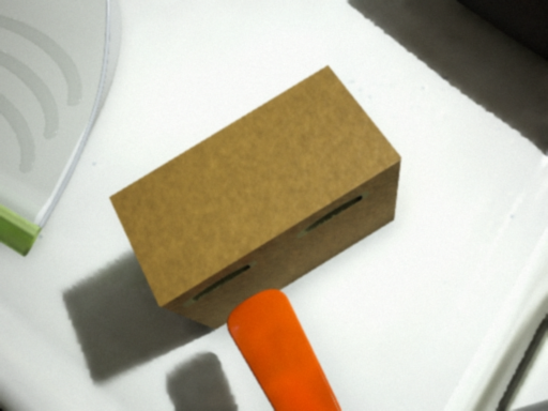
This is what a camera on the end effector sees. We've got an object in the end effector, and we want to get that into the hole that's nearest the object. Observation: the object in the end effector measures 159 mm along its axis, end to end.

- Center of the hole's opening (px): [219, 283]
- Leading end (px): [249, 298]
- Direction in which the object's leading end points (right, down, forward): [-0.47, -0.79, 0.39]
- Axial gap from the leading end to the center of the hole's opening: 8.7 mm
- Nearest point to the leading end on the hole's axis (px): [231, 305]
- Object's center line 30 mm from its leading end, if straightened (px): [293, 378]
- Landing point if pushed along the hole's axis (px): [237, 276]
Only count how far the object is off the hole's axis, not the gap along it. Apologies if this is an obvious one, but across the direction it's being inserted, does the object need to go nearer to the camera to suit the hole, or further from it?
nearer
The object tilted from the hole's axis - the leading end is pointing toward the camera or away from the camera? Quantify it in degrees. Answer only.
0°
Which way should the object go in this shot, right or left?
It should go left.
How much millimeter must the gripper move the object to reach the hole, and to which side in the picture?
6.6 mm to the left
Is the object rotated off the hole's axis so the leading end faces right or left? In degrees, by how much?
Right, 1°
